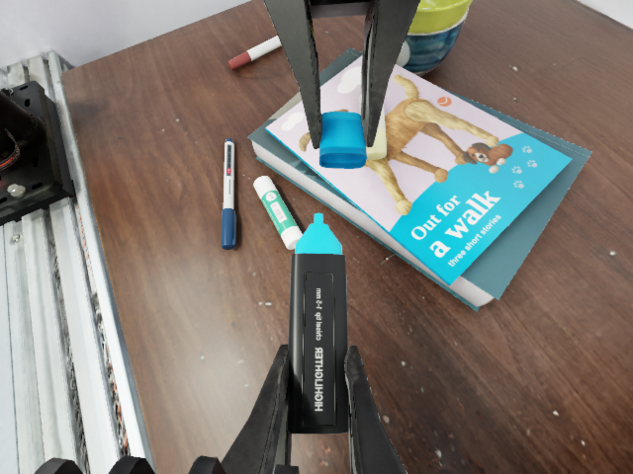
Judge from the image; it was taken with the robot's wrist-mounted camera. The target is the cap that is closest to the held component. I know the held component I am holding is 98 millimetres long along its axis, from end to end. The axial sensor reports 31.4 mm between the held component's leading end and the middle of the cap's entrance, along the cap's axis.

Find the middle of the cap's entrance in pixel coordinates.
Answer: [342, 161]
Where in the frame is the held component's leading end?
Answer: [318, 213]
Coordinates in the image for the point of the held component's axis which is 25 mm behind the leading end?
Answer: [318, 257]
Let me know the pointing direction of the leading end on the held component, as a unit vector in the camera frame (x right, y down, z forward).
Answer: [0.01, -0.92, 0.40]
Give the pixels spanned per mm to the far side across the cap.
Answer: 1.1
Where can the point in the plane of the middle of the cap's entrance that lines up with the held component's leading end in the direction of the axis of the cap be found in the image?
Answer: [318, 165]
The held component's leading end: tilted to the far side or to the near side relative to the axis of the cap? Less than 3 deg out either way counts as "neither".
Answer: neither
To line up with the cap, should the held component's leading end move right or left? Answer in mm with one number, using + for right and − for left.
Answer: 14.2
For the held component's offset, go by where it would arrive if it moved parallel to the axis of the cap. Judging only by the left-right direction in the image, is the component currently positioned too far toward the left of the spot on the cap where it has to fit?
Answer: Yes
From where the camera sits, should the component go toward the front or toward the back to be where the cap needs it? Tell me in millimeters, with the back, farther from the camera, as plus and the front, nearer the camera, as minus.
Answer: -2.7 mm
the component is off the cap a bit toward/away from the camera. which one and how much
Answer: away, 2.7 mm
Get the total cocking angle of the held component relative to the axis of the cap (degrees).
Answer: 1 deg
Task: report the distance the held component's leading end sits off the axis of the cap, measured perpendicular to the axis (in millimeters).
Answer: 14.5 mm
